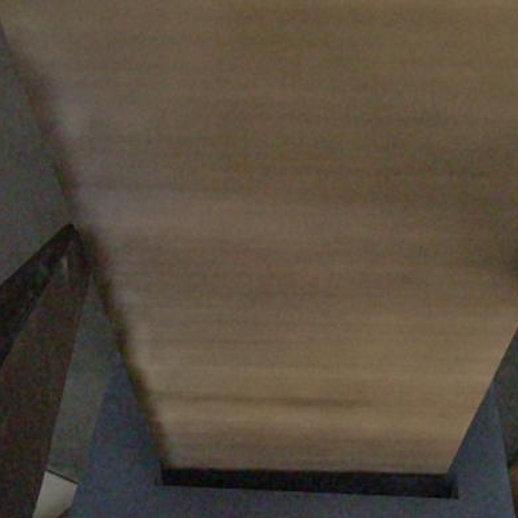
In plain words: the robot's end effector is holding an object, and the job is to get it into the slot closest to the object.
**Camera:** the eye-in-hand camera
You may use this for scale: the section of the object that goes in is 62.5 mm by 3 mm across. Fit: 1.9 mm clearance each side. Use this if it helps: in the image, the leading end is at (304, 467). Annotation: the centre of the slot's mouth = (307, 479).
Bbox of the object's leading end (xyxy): [161, 456, 444, 477]
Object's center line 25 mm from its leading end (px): (308, 420)
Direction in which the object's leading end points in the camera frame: [-0.07, 0.52, 0.85]
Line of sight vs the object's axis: 21.0 degrees
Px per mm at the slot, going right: 4.5
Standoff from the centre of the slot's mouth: 1.3 mm
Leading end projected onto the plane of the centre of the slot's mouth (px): (304, 470)
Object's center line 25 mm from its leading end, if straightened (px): (307, 392)

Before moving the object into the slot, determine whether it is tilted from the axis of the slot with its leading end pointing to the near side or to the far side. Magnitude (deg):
15.1 degrees to the far side

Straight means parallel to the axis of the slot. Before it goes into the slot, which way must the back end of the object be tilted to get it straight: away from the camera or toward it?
The back end must be tilted 15.1° away from the camera.

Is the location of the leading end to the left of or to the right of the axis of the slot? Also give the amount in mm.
0.9 mm left

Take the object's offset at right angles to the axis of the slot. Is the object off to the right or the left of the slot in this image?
The left

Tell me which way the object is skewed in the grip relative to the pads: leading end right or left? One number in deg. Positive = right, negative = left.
-0.7

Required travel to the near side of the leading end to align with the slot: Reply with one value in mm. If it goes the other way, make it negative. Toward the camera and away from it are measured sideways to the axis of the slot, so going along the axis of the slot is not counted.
+2.2

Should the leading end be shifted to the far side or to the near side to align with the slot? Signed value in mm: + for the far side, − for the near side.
-2.2

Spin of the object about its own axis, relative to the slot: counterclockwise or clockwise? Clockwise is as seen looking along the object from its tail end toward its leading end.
Counterclockwise

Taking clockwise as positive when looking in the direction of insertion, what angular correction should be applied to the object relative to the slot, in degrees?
1.7°

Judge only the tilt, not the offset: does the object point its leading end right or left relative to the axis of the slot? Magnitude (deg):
1.0 degrees left
